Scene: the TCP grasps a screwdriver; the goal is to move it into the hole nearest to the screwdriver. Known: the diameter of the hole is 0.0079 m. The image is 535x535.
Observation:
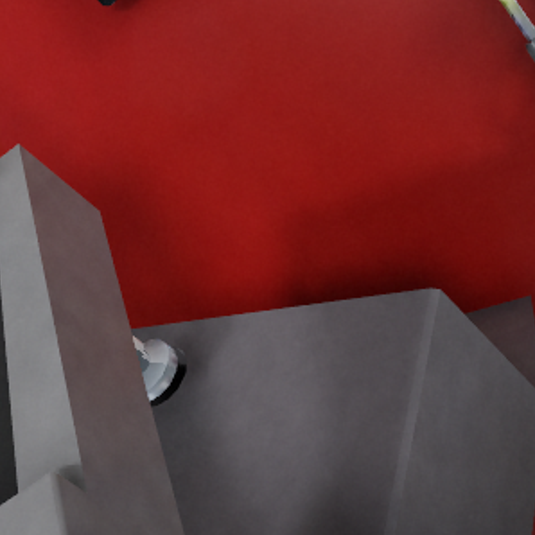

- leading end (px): (155, 375)
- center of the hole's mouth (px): (160, 376)
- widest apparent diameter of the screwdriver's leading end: 64 px
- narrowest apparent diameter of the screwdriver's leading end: 38 px
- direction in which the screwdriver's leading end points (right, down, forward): [0.64, 0.63, 0.44]
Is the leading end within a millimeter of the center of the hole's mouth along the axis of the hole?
no
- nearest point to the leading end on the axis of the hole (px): (145, 364)
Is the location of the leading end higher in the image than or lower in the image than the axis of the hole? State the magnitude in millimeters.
0 mm
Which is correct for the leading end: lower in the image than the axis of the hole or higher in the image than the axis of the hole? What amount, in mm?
0 mm
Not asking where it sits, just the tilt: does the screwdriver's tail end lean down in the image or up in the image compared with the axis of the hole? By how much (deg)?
1 degree down
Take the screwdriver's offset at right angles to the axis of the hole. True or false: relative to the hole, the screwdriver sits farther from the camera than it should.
False
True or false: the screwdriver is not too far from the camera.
True
